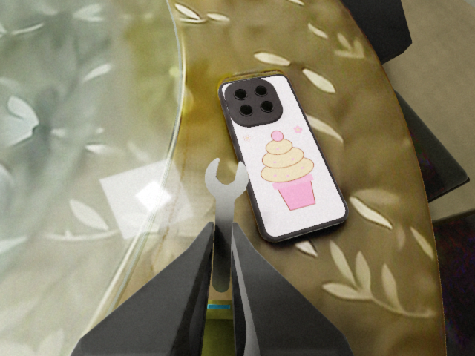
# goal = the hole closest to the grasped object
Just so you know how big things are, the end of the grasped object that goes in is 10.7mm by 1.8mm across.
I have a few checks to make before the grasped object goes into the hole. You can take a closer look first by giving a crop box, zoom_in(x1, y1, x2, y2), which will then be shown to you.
zoom_in(170, 220, 290, 340)
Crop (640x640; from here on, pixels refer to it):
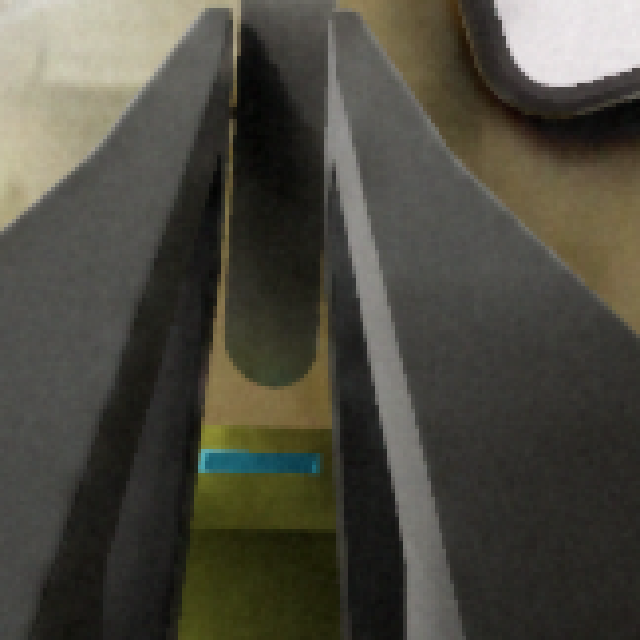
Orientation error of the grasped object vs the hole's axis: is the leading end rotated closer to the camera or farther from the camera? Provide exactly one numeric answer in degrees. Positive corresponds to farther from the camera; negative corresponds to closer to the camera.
-4
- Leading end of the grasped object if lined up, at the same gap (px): [262, 416]
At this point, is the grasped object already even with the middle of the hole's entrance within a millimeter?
No
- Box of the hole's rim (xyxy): [204, 451, 314, 473]
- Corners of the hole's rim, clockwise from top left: [207, 451], [314, 453], [314, 473], [204, 470]
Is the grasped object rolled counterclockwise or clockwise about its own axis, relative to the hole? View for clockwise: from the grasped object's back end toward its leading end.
Clockwise
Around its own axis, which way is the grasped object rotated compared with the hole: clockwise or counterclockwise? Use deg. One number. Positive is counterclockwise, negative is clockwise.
-12
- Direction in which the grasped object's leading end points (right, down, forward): [-0.05, 1.00, 0.03]
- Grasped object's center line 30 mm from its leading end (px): [282, 114]
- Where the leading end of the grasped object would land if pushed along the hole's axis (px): [267, 425]
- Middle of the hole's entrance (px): [260, 462]
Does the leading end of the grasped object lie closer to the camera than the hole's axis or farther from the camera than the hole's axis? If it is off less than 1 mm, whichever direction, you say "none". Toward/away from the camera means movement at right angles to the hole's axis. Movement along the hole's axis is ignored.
Farther
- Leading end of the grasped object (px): [270, 382]
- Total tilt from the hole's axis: 4°
